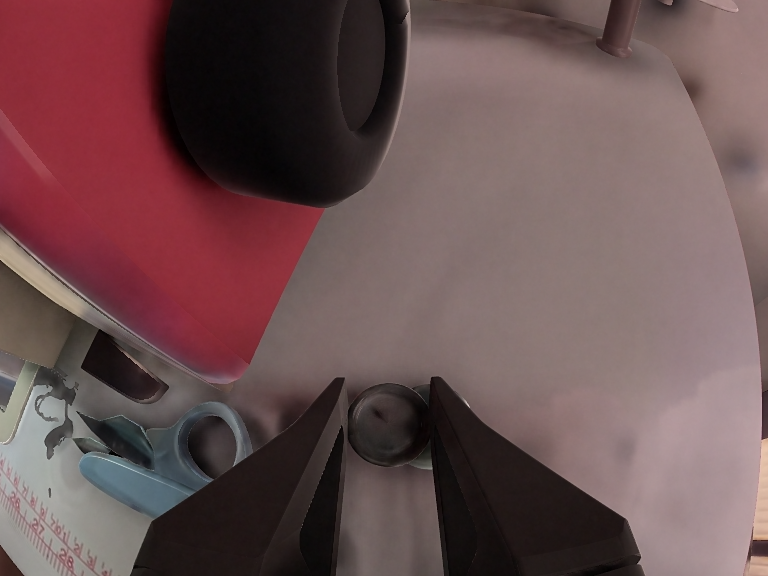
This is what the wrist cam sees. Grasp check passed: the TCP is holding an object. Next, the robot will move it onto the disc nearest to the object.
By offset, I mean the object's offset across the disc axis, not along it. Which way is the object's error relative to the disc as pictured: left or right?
Left
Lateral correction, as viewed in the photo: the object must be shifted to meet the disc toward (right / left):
Right
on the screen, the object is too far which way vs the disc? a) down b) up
a
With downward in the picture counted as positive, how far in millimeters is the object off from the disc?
+1.0 mm
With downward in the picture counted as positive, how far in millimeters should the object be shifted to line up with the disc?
-1.0 mm
